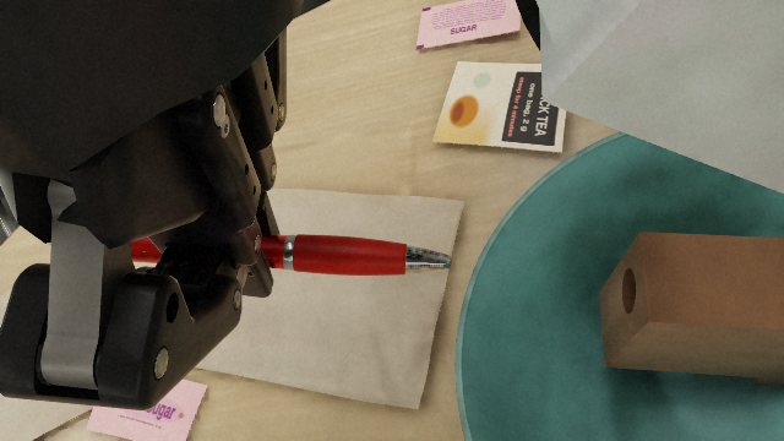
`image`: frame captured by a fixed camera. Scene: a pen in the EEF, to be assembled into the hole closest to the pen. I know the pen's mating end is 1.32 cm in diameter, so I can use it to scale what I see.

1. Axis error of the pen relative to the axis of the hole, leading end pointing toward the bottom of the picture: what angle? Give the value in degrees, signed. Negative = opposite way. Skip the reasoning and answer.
0
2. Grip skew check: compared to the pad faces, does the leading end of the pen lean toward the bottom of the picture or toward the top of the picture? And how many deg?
1 degree up
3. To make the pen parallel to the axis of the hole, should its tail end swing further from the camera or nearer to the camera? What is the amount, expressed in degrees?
2 degrees further
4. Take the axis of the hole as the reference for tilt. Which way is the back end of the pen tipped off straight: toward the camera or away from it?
The back end is tipped toward the camera.
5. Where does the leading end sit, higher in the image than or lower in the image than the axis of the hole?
higher
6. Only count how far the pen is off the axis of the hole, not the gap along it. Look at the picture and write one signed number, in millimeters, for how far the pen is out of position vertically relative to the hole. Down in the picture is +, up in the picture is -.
-6 mm
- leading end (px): [451, 262]
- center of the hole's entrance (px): [628, 290]
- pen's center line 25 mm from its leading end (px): [376, 257]
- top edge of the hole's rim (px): [629, 267]
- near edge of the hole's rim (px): [635, 291]
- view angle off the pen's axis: 88 degrees
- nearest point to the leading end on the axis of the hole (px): [450, 280]
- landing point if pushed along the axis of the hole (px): [629, 271]
